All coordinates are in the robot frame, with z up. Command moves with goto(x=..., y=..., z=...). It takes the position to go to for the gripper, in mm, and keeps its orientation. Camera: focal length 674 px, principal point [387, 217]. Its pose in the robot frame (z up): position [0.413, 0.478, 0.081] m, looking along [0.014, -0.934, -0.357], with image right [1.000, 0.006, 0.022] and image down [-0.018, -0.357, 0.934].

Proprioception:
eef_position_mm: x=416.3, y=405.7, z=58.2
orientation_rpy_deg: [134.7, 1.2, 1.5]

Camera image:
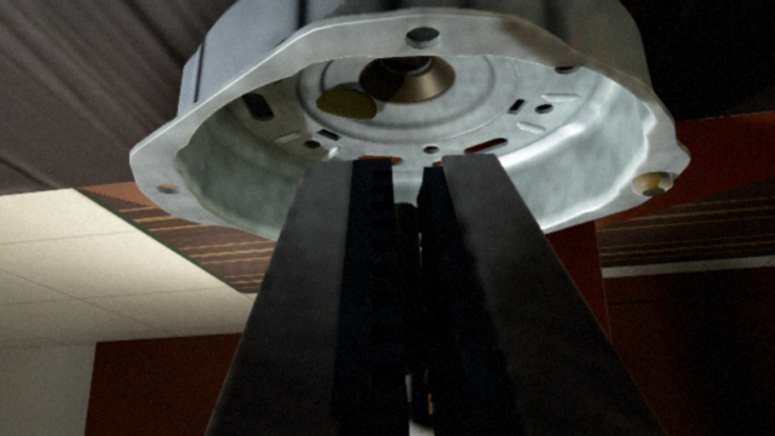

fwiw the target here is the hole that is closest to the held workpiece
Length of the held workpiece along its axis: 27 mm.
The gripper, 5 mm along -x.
goto(x=411.3, y=405.7, z=58.2)

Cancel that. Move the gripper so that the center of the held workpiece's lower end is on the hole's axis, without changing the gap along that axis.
goto(x=419.6, y=410.8, z=58.2)
